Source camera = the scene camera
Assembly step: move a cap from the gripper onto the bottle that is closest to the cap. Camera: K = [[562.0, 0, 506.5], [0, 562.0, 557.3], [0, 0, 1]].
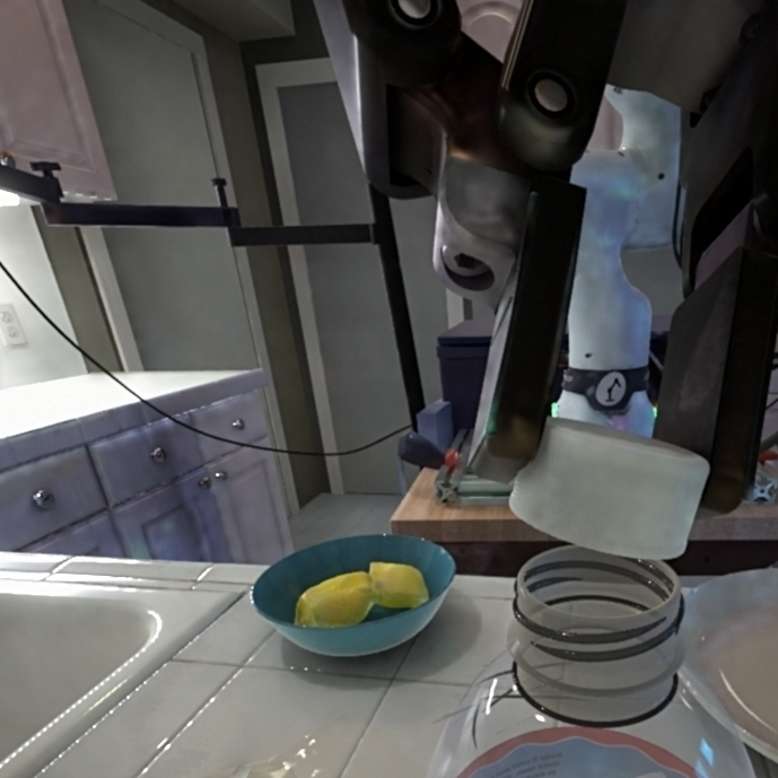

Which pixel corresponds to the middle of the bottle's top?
(597, 576)

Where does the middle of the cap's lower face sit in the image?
(595, 524)

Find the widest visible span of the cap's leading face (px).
180 px

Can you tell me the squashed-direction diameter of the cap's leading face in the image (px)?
45 px

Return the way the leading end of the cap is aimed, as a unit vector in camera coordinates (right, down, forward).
[-0.22, 0.91, 0.34]

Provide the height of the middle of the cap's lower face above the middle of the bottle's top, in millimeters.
7.6 mm

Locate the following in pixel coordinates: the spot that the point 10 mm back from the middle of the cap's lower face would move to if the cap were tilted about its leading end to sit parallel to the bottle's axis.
(598, 457)

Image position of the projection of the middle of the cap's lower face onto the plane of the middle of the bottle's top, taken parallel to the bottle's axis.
(593, 571)

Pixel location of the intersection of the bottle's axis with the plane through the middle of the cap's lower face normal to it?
(599, 529)

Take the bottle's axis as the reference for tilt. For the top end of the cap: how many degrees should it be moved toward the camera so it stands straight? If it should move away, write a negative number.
+8°

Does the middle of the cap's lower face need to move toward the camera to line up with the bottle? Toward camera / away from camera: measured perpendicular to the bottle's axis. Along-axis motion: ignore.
Yes

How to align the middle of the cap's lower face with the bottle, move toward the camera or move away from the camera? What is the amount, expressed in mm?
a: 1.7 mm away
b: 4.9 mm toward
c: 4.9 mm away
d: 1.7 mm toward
d
